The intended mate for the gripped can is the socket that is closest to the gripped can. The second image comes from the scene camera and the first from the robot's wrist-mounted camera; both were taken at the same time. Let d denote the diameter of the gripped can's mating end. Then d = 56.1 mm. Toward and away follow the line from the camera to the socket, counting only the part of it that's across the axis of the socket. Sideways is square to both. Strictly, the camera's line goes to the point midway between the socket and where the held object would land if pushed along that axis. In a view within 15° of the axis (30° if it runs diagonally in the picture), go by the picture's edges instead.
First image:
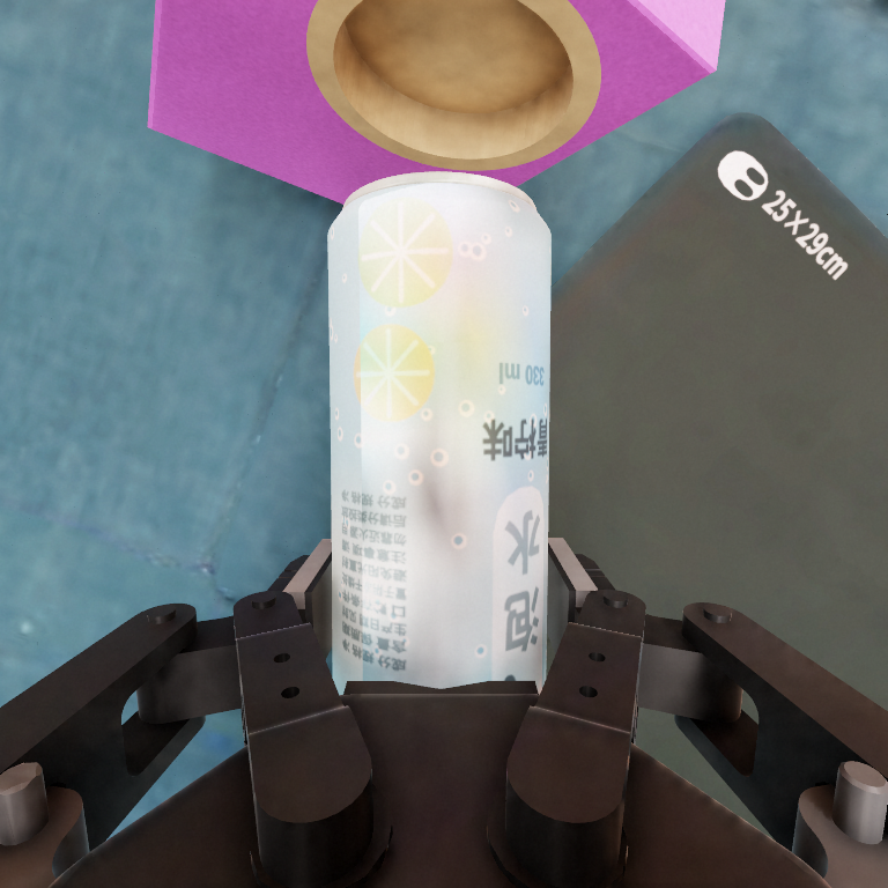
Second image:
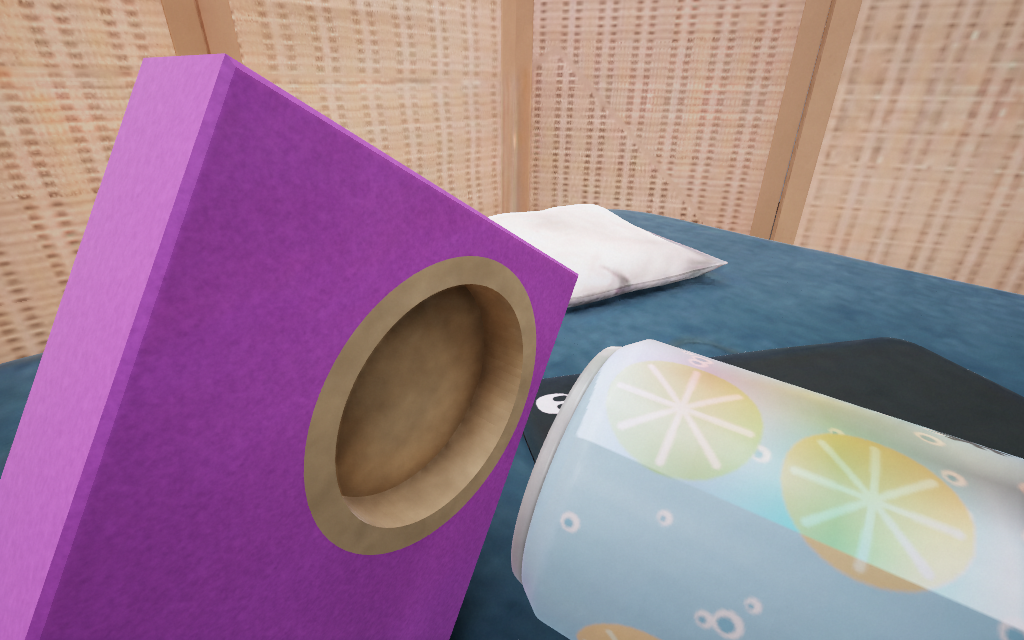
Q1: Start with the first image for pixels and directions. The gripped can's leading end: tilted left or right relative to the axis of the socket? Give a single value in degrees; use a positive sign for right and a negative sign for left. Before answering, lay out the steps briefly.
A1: Leading end at (439, 214)
50 mm back along its center line: (438, 413)
If it were straight, that would be at (412, 410)
The difference has a component of 26.0 px right
At about 3.93 px/mm, that's 26.0 / 3.93 = 6.6 mm
Its tail end leans asin(6.6 / 50) = 8° that way, so its leading end points left
So: -8
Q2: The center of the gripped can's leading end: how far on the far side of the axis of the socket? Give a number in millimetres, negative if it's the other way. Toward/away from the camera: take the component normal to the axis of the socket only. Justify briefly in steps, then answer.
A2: The first image: leading end at (439, 214), socket at (452, 89)
The second image: leading end at (571, 457), socket at (447, 406)
Let g be the gap along the axis, d the offset away from the first image's camera, and s the offset to the right in the first image
s ≈ 1.1 mm
In the first image it looks 26.3 mm out along the axis: 0.81 g + 0.58 d = 26.3
In the second image it looks -2.9 mm across the axis (down is positive): 0.72 d - 0.69 s = -2.9
Solving: g = 34.6 mm, d = -3.0 mm
So: -3.0
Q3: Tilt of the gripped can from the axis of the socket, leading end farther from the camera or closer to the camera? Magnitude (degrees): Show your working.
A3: If it were straight, the gripped can would be seen about 65° from end-on
It's seen about 69° from end-on
Its tail end leans 69 - 65 = 4° farther from the camera, so its leading end points closer to the camera
So: Closer, 4°
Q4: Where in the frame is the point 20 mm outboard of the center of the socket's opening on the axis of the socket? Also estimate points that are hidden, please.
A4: (442, 164)
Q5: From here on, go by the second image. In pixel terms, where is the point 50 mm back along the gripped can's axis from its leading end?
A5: (855, 593)
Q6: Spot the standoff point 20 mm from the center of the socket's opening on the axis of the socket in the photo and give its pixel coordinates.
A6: (511, 441)
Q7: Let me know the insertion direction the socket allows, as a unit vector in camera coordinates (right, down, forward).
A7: [-0.78, -0.29, 0.55]
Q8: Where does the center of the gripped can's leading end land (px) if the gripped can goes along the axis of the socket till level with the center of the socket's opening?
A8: (450, 394)
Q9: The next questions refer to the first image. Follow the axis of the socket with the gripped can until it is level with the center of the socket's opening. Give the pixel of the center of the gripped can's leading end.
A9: (457, 82)
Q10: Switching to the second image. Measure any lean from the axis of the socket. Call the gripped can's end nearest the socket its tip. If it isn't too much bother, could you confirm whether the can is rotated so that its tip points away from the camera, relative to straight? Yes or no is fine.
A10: No
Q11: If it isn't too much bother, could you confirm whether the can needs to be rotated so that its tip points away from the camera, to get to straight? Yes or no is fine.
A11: Yes
